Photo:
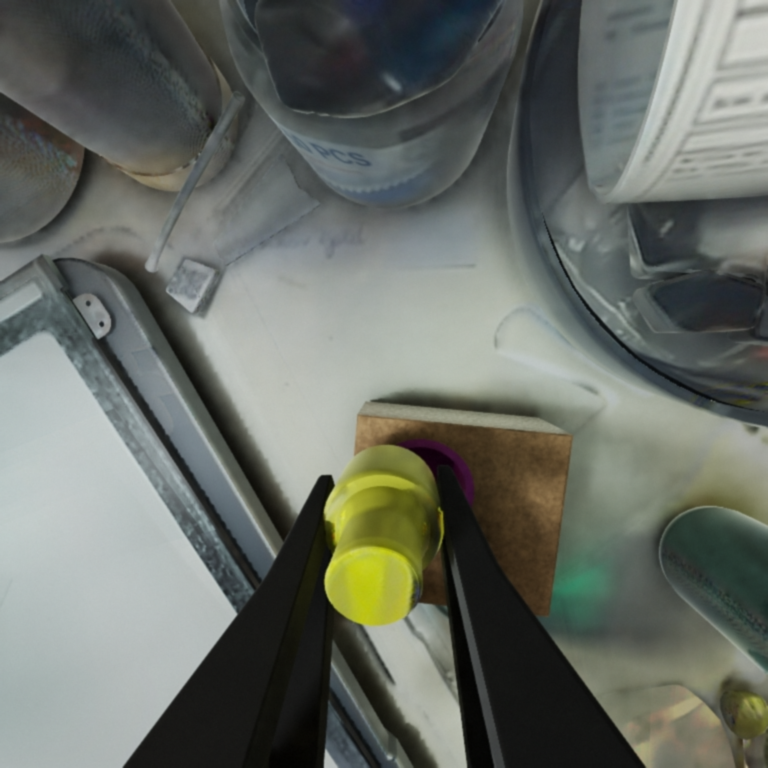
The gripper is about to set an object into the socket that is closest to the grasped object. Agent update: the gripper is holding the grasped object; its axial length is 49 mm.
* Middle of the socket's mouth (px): [420, 492]
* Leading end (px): [387, 493]
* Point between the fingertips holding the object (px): [385, 481]
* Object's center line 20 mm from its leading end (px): [383, 521]
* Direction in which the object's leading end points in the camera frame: [0.06, -0.08, 0.99]
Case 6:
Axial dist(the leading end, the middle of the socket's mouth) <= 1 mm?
No
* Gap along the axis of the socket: 15 mm
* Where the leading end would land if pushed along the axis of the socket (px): [389, 477]
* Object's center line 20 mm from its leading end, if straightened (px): [385, 522]
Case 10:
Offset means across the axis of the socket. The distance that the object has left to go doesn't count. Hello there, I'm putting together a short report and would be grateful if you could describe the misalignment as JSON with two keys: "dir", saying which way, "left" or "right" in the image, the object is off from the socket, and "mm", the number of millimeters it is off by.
{"dir": "left", "mm": 10}
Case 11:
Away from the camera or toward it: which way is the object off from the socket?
toward
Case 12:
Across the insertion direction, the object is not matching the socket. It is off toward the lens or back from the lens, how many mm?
Toward the lens, 5 mm.
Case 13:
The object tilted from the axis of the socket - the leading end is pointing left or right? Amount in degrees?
1.5° right
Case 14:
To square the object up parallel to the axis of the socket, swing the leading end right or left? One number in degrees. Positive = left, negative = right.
1.5
